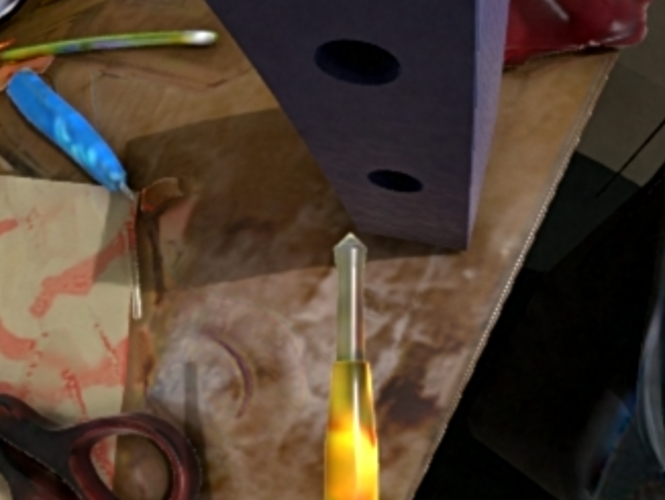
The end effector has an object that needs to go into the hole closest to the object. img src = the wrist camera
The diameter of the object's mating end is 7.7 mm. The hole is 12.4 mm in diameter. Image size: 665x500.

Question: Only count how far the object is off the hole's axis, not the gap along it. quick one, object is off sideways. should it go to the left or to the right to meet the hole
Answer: to the left

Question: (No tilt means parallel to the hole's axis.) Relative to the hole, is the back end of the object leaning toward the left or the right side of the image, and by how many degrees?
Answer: Toward the right side, 12 degrees

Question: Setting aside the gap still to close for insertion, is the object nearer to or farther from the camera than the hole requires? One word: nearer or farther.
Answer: farther

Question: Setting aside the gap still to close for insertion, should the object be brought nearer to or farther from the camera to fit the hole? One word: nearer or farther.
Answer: nearer

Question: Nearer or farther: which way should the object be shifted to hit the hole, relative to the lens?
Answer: Nearer
